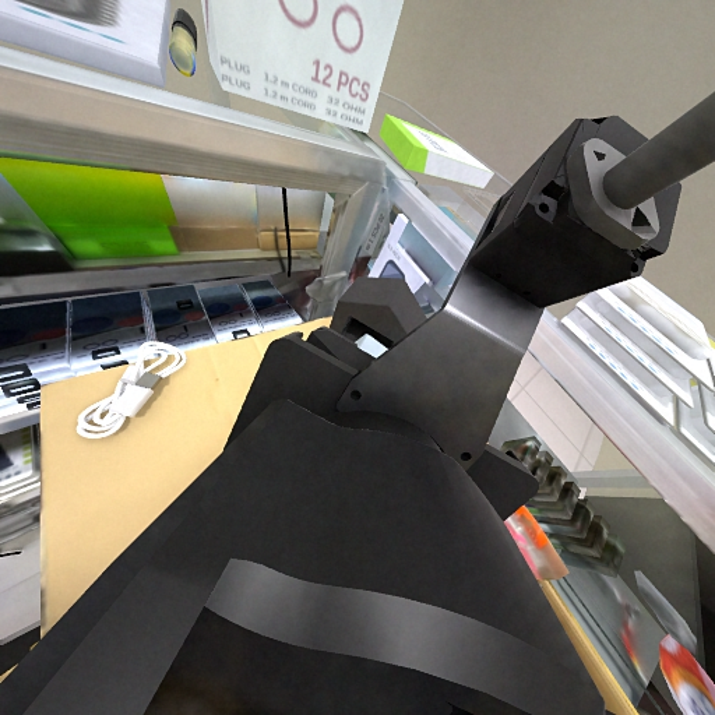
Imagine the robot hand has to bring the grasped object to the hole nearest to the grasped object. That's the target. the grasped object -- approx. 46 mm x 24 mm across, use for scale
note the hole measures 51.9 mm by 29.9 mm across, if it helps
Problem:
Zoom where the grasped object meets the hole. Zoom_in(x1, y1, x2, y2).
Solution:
zoom_in(330, 260, 470, 400)
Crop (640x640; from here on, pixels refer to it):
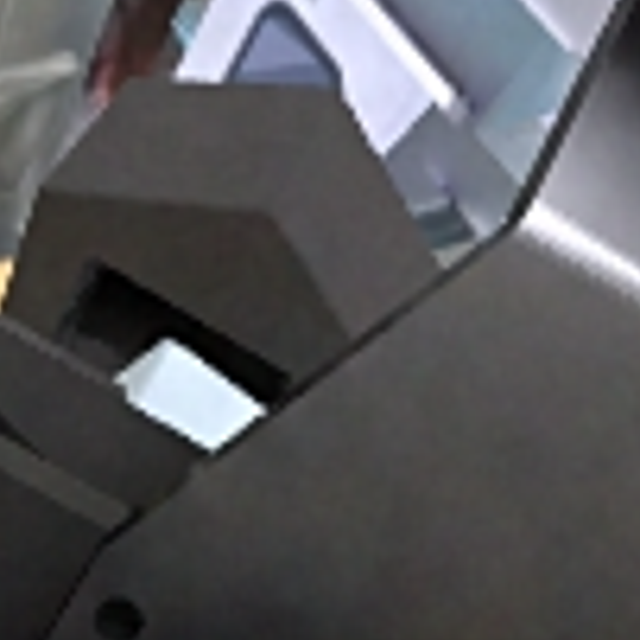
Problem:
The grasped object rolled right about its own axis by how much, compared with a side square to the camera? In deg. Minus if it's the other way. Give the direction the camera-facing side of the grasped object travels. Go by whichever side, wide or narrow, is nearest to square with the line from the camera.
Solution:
21
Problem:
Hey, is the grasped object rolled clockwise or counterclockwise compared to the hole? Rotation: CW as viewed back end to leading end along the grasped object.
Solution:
clockwise
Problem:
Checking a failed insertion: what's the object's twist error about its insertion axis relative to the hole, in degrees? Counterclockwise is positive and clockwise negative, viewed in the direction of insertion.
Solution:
-13°
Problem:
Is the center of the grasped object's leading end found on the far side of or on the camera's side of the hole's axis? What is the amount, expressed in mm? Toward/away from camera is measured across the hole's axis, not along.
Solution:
far side, 0.8 mm
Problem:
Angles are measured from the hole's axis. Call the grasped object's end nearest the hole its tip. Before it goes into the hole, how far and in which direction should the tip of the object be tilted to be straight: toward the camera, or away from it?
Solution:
10° away from the camera
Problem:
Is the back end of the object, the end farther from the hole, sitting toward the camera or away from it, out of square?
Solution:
Away from it
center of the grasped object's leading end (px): (231, 418)
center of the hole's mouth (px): (174, 366)
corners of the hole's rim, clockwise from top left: (87, 252), (317, 390), (251, 466), (47, 344)
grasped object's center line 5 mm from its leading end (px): (222, 437)
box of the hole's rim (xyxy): [47, 252, 317, 466]
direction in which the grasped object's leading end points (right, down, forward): [0.42, -0.79, 0.45]
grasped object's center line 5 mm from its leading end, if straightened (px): (223, 435)
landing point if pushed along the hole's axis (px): (238, 402)
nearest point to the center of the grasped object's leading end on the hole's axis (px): (166, 381)
